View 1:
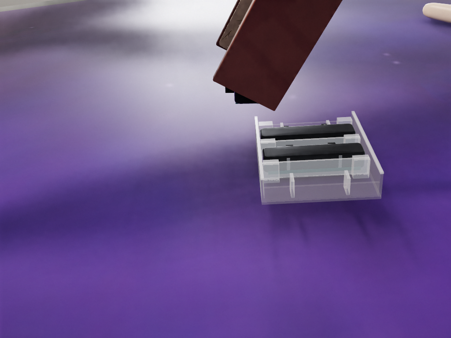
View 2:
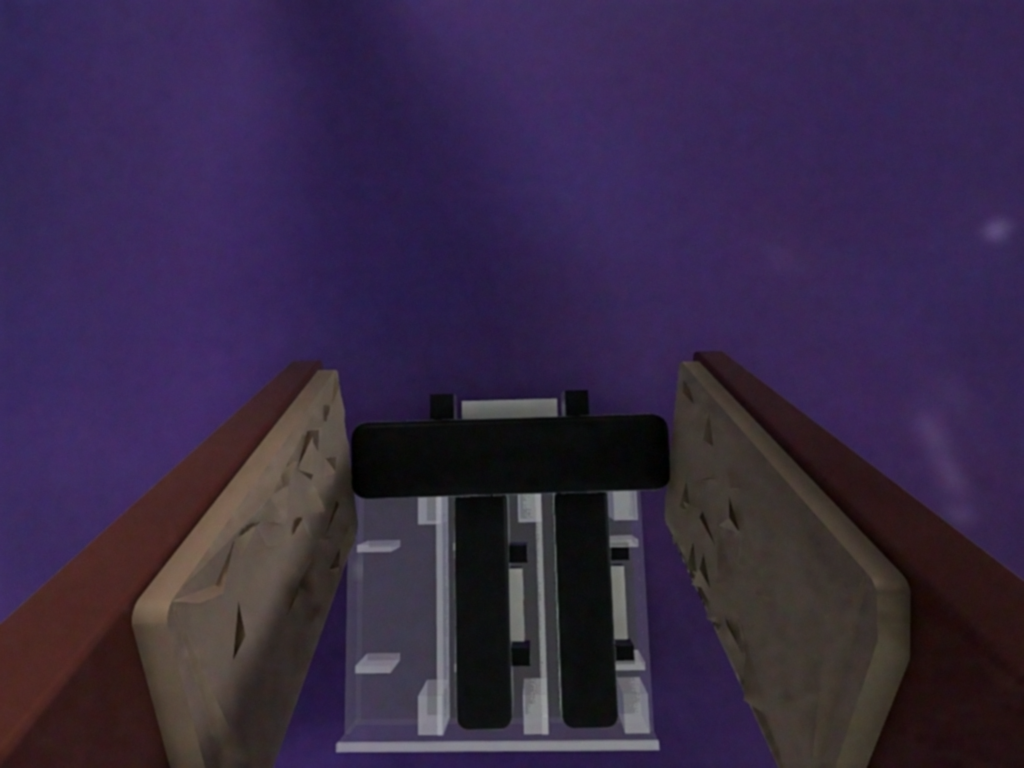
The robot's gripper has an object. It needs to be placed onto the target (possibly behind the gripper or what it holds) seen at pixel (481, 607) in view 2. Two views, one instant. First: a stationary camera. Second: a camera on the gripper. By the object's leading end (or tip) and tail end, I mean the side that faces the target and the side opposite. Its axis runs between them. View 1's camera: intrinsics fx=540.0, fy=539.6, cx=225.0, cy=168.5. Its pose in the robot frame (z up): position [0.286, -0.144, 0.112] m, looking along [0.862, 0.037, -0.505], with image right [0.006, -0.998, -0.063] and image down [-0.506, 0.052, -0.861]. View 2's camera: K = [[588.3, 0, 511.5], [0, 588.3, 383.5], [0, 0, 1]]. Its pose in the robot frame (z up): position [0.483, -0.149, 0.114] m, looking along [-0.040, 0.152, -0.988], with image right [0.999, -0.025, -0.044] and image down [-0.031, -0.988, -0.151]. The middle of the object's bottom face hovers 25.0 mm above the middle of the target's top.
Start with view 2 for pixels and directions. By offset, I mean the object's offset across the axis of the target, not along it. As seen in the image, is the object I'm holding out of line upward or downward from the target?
upward
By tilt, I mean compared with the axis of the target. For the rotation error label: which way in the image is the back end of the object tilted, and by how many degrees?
Right, 3.3°
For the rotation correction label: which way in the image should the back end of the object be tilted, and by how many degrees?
Left, 3.3°
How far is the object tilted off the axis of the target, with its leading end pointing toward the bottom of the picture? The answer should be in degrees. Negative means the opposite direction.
-2.4
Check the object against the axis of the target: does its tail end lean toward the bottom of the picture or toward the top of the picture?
down
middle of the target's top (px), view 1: [313, 149]
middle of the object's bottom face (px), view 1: [242, 87]
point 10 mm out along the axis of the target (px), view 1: [313, 126]
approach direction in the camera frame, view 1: [0.06, 0.86, 0.50]
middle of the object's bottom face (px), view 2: [510, 443]
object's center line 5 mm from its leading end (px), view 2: [510, 443]
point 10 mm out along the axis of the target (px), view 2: [475, 622]
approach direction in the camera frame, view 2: [0.04, 0.15, 0.99]
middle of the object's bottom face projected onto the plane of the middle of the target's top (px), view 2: [516, 450]
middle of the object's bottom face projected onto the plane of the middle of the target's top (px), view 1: [245, 145]
